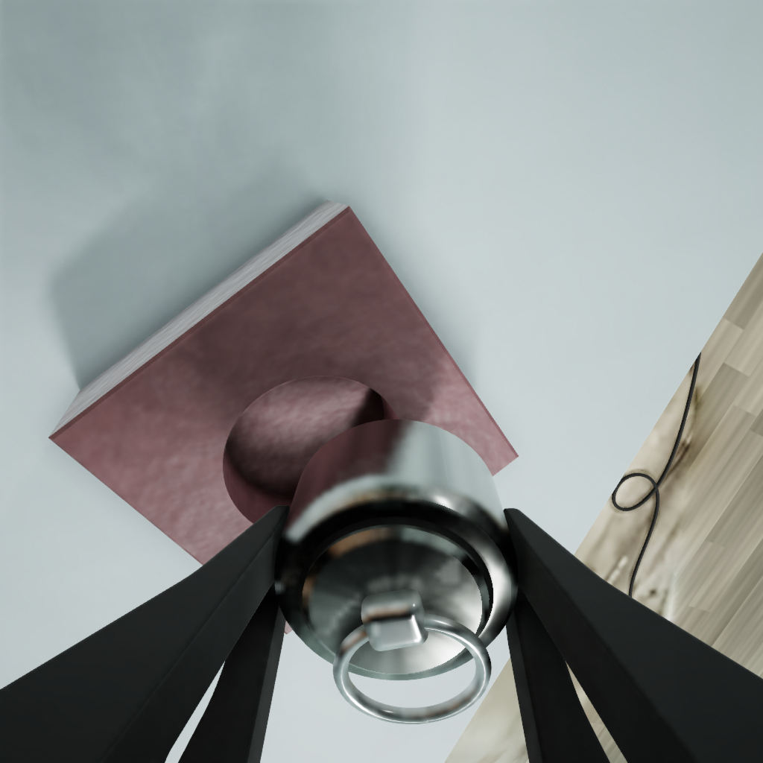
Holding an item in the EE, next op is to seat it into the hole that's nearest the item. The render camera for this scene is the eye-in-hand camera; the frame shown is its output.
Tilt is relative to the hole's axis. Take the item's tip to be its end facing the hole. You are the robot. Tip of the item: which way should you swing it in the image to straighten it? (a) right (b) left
b
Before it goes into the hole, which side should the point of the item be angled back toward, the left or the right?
It should be angled back toward the left.
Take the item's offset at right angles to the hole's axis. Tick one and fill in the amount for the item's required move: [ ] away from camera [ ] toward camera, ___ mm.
Toward camera, 7.0 mm
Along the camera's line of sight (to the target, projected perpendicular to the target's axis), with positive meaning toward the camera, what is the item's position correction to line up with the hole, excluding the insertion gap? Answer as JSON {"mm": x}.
{"mm": 7.0}
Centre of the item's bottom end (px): (396, 509)
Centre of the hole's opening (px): (318, 461)
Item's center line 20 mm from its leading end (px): (395, 571)
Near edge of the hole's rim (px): (283, 383)
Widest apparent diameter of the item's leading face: 202 px
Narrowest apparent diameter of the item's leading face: 171 px
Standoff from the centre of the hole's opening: 20.8 mm
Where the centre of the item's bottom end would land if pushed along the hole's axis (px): (373, 463)
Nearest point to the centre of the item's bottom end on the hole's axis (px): (333, 508)
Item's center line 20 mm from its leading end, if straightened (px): (426, 568)
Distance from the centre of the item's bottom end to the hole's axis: 14.3 mm
